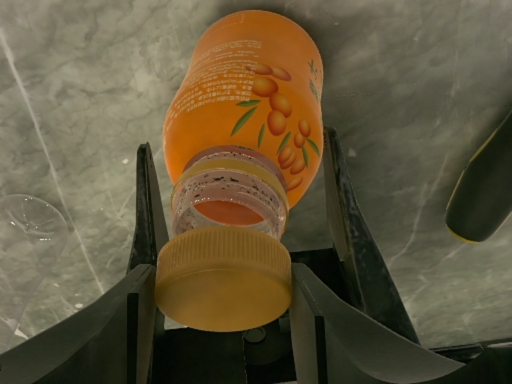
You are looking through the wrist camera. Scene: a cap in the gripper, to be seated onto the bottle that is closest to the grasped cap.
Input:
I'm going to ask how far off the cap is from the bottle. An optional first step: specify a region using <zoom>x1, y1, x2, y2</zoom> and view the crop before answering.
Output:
<zoom>60, 100, 310, 350</zoom>
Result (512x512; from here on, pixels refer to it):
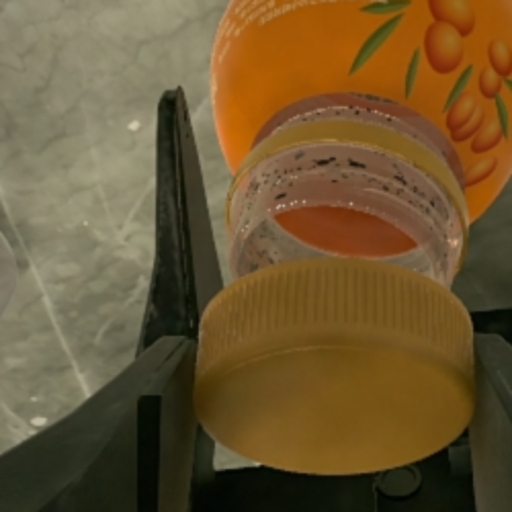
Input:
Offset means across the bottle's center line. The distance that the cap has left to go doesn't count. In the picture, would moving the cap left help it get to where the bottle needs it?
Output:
Yes
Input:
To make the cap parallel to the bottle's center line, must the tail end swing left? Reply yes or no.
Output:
Yes
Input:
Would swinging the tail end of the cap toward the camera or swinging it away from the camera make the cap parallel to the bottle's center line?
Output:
Toward
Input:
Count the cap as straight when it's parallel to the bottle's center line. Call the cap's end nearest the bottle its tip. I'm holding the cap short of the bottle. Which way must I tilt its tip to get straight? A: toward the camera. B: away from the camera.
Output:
B
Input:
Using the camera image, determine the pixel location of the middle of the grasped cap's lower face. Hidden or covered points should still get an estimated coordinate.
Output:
(337, 338)
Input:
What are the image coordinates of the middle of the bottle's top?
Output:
(335, 280)
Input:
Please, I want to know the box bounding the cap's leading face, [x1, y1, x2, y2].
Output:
[199, 256, 471, 404]
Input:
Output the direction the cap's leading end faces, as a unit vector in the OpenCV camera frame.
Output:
[-0.03, -0.75, 0.66]
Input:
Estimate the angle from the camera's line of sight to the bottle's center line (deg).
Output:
48°
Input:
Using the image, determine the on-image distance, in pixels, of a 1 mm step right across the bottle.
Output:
6.4
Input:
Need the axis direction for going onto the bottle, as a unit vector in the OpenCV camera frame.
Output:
[0.10, -0.66, 0.75]
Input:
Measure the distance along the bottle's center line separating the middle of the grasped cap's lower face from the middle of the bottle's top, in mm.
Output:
11.2 mm
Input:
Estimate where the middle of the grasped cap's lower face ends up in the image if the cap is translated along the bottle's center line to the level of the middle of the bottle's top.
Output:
(347, 283)
